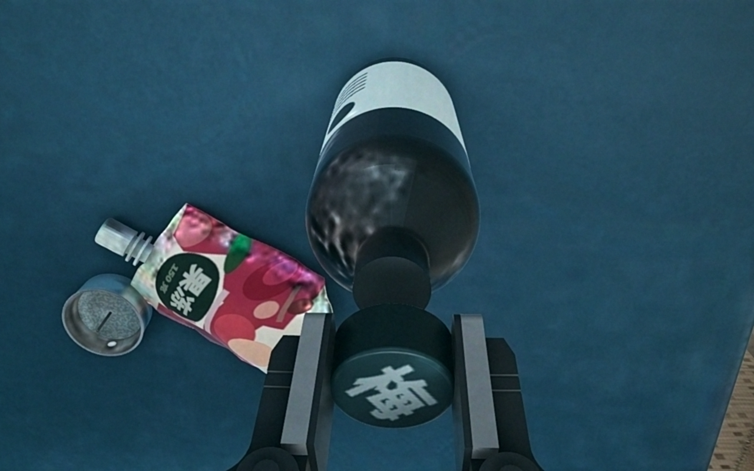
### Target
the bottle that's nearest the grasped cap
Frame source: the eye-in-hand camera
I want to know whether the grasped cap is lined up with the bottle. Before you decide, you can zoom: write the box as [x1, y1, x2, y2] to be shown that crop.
[270, 180, 530, 440]
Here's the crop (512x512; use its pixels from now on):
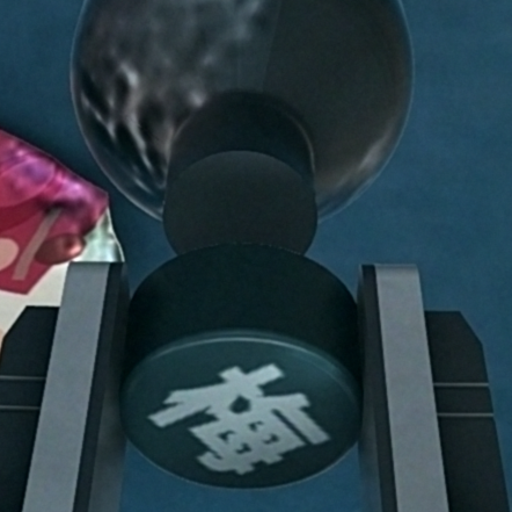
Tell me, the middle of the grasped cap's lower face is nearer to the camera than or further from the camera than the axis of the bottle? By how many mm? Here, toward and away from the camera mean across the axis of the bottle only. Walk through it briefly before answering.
Leading end at (243, 324), bottle at (240, 218)
Gap along the axis ≈ 35.0 mm
Pushed straight on, it lands at (244, 185)
Its miss has a component of 33.5 px nearer to the camera
Scale that way ≈ 5.6 px/mm
Offset = 33.5 / 5.6 = 6.0 mm
=> 6.0 mm nearer
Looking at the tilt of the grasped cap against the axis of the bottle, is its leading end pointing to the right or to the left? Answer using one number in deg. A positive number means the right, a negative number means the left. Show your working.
Leading end at (243, 324)
10 mm back along its center line: (241, 387)
If it were straight, that would be at (242, 375)
The difference has a component of 0.6 px to the left
At about 8.25 px/mm, that's 0.6 / 8.25 = 0.1 mm
Its back end leans asin(0.1 / 10) = 1° that way, so its leading end points to the right
=> 1
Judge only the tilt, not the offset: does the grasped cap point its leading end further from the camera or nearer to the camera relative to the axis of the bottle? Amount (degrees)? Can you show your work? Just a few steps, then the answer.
Leading end at (243, 324)
10 mm back along its center line: (241, 387)
If it were straight, that would be at (242, 375)
The difference has a component of 13.3 px further from the camera
At about 6.55 px/mm, that's 13.3 / 6.55 = 2.0 mm
Its back end leans asin(2.0 / 10) = 12° that way, so its leading end points nearer to the camera
=> 12° nearer
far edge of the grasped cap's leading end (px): (242, 399)
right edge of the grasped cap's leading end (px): (359, 327)
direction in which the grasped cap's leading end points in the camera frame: [0.04, -0.63, 0.78]
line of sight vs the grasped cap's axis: 48°
